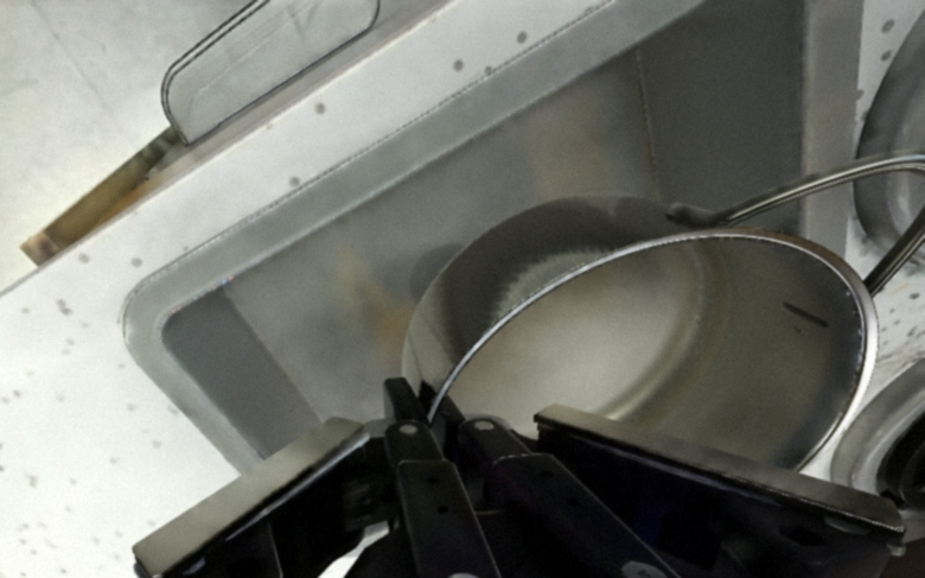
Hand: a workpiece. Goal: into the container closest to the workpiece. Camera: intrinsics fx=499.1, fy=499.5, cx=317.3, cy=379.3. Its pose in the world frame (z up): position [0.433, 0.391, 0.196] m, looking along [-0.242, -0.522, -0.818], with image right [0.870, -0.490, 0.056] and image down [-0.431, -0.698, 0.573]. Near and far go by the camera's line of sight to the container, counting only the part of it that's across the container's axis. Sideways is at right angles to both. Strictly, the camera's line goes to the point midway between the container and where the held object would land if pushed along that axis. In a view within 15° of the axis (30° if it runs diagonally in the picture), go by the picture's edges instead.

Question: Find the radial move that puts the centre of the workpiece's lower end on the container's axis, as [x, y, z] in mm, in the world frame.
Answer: [-18.4, 5.5, 0.0]
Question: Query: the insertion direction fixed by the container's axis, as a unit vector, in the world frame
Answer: [0.00, 0.00, -1.00]
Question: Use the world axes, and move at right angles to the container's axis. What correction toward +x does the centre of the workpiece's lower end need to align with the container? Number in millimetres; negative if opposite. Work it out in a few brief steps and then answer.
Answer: Move to the right ≈ -16.9 mm, along [0.98, 0.20, 0.00]
Move away from the viewer ≈ -9.1 mm, along [0.20, -0.98, 0.00]
x: -16.9 × 0.98 + -9.1 × 0.2 = -18.4 mm
Answer: -18.4
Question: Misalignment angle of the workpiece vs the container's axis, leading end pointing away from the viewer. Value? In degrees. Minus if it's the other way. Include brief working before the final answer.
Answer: If it were straight, the workpiece would be seen about 40° from end-on
It's seen about 40° from end-on
Its tail end leans 40 - 40 = 0°
Answer: 0
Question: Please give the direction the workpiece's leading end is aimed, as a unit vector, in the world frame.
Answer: [0.01, -0.01, -1.00]
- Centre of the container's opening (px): (494, 348)
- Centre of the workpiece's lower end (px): (544, 340)
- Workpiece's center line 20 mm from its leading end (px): (567, 367)
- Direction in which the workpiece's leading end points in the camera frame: [-0.04, -0.57, 0.82]
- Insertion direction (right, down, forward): [-0.06, -0.57, 0.82]
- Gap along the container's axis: 1.5 mm
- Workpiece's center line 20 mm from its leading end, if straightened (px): (567, 368)
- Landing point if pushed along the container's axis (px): (542, 338)
